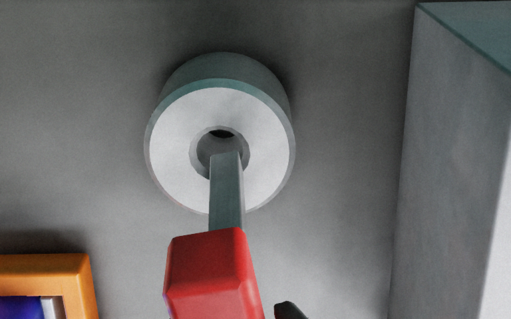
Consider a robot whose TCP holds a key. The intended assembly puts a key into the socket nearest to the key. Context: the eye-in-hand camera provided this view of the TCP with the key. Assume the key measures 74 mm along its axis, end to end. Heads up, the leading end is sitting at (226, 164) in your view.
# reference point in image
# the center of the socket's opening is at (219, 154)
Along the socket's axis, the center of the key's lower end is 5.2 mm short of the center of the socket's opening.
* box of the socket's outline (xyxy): [190, 127, 248, 179]
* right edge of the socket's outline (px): (248, 157)
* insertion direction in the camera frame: [0.00, -0.42, 0.91]
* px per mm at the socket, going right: 3.5
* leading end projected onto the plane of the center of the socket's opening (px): (227, 156)
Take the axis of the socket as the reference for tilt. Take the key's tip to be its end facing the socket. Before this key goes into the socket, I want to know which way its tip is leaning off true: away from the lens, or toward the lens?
Toward the lens
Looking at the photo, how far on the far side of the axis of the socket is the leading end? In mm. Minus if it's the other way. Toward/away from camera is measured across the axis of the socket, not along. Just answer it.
0.4
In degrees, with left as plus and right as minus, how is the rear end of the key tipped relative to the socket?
-3°
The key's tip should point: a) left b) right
b
